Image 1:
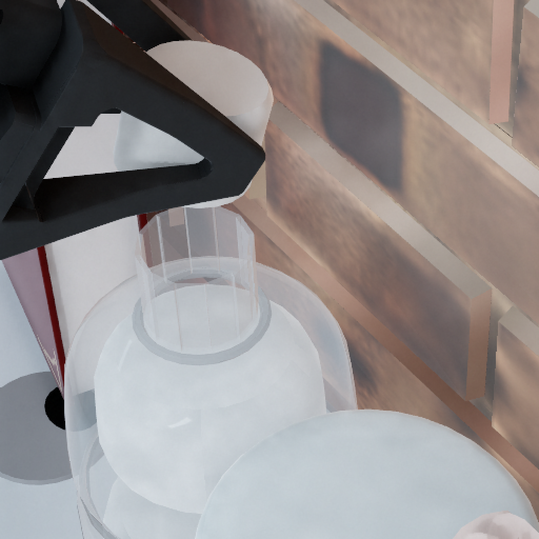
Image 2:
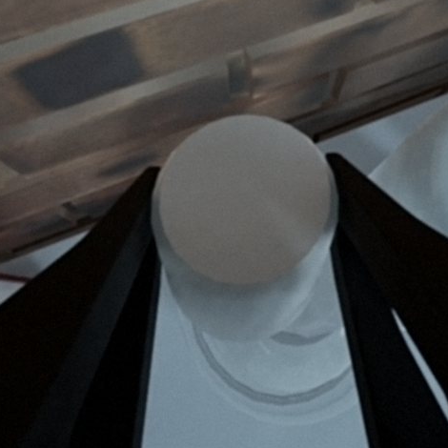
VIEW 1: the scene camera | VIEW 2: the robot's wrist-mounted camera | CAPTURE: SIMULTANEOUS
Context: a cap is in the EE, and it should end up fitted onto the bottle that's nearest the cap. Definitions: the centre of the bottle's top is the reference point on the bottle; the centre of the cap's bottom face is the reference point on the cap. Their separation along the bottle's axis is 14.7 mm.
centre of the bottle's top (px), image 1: (194, 244)
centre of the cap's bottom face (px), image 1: (183, 164)
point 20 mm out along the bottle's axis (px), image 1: (188, 189)
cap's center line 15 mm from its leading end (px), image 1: (192, 120)
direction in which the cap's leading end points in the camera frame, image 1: [-0.20, 0.73, 0.65]
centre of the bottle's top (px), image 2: (306, 263)
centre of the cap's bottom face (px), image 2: (244, 249)
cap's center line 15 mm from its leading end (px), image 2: (244, 222)
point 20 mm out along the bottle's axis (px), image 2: (316, 256)
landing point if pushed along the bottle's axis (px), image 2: (243, 255)
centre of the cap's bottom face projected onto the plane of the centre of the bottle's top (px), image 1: (187, 203)
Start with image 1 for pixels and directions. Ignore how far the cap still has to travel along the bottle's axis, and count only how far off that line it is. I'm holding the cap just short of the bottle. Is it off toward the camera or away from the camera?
It's off away from the camera.
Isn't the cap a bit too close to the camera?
No
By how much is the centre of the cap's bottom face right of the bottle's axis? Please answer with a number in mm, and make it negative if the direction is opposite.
-0.7
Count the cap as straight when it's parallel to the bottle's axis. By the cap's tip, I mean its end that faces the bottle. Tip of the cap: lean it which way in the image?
Right
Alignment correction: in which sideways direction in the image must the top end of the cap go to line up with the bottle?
Left
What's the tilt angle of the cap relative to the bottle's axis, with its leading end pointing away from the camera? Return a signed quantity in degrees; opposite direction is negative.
-2
